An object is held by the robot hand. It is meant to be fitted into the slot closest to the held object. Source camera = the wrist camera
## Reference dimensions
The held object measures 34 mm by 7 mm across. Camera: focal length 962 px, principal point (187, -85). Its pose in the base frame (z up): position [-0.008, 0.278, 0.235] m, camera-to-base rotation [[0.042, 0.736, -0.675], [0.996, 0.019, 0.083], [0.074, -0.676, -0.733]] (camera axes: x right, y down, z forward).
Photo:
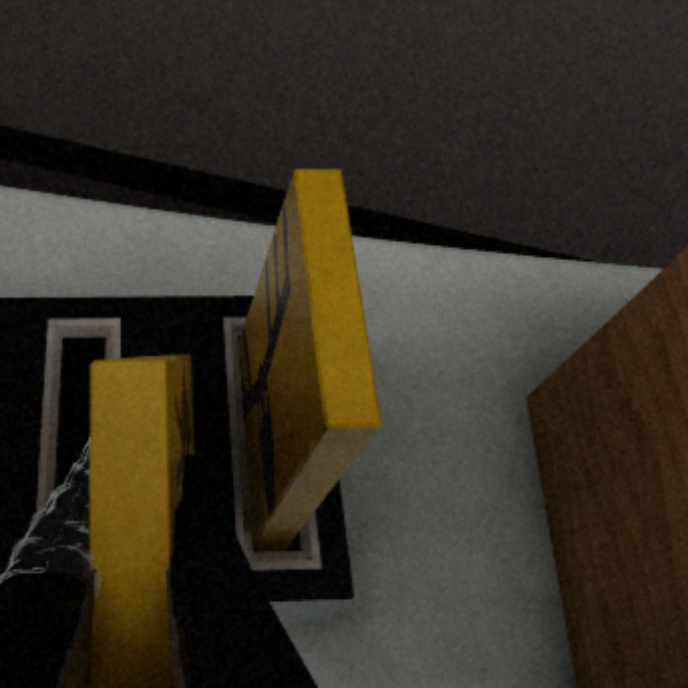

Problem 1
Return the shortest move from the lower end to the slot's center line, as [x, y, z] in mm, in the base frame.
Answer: [-6.7, -16.1, 0.0]

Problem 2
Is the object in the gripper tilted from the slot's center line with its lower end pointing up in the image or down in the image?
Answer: up

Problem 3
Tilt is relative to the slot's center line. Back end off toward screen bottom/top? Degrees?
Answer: Toward screen bottom, 18.3°

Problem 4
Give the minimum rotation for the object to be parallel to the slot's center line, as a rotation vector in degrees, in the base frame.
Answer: [-6, -18, 0]

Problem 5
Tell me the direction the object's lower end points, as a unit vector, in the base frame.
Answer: [-0.31, 0.11, -0.94]

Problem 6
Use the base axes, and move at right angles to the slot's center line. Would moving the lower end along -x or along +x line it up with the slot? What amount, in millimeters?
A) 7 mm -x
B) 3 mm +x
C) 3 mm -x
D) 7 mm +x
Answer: A

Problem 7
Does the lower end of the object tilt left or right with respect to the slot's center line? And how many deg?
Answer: 5.6° right

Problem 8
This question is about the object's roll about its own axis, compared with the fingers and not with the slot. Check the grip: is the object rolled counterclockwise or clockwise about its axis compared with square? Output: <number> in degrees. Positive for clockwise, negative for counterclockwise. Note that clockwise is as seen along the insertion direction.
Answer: -0.7

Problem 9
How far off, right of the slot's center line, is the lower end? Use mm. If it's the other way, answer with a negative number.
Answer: +16

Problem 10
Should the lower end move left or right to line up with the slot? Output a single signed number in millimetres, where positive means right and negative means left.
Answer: -16

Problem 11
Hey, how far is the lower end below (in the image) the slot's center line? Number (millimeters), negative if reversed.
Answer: +6

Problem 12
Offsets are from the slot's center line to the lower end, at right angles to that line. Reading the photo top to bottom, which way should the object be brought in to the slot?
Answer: Toward the top

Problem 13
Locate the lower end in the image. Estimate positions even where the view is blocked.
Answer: (174, 465)

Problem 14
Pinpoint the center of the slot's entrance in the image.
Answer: (80, 436)

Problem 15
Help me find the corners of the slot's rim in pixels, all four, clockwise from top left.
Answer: (56, 329), (110, 328), (108, 561), (44, 563)

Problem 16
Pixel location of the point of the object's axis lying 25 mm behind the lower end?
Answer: (167, 483)

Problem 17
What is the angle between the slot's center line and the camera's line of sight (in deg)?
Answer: 14.3

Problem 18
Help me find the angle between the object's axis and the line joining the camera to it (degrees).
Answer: 5.8

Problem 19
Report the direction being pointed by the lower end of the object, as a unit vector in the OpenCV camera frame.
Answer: [0.03, 0.41, 0.91]

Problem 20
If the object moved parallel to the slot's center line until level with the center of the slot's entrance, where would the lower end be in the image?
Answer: (171, 476)

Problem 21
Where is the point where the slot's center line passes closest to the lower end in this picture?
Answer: (80, 424)

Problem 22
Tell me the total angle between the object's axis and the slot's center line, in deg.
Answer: 19.2
